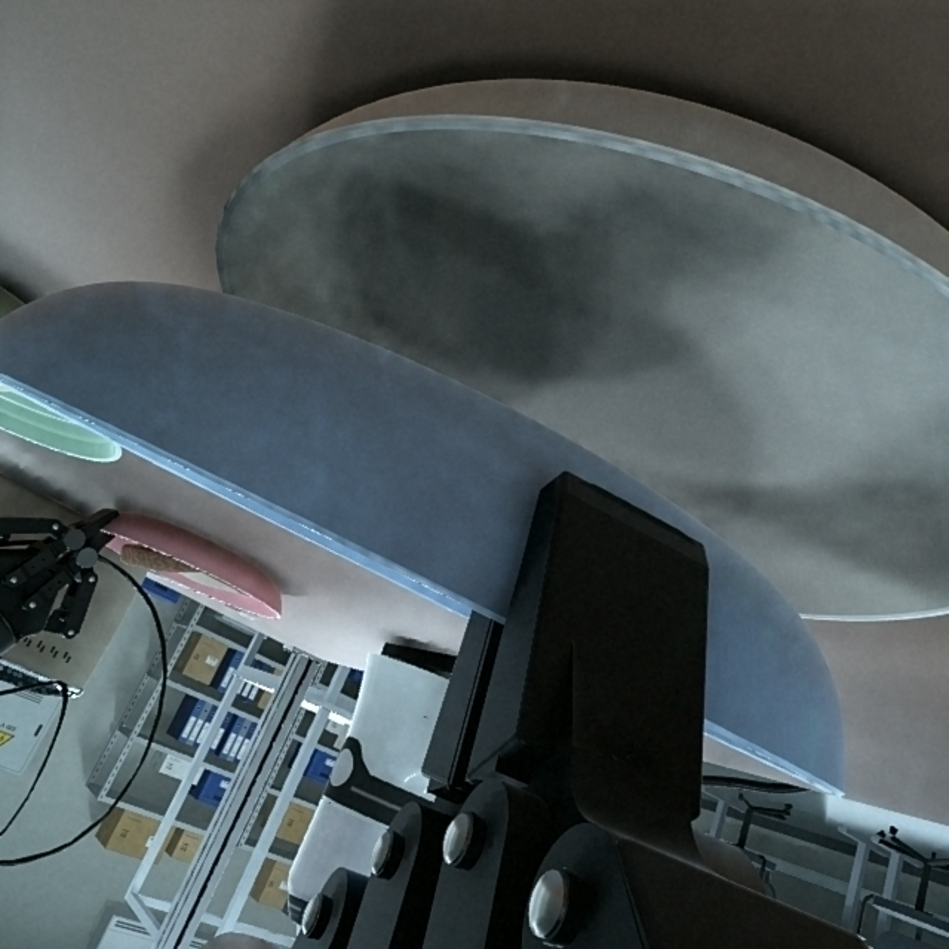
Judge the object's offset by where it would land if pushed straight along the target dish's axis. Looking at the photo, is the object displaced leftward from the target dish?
Yes
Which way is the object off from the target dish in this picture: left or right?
left
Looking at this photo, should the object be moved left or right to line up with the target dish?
It should be moved right.
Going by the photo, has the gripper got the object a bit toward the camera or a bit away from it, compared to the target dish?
A bit toward the camera, 1.6 mm.
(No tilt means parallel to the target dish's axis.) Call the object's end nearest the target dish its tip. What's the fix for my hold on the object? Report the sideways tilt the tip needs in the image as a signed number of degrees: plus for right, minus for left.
-3°
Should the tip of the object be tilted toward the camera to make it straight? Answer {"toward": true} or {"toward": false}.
{"toward": false}
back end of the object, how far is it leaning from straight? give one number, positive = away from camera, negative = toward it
+10°
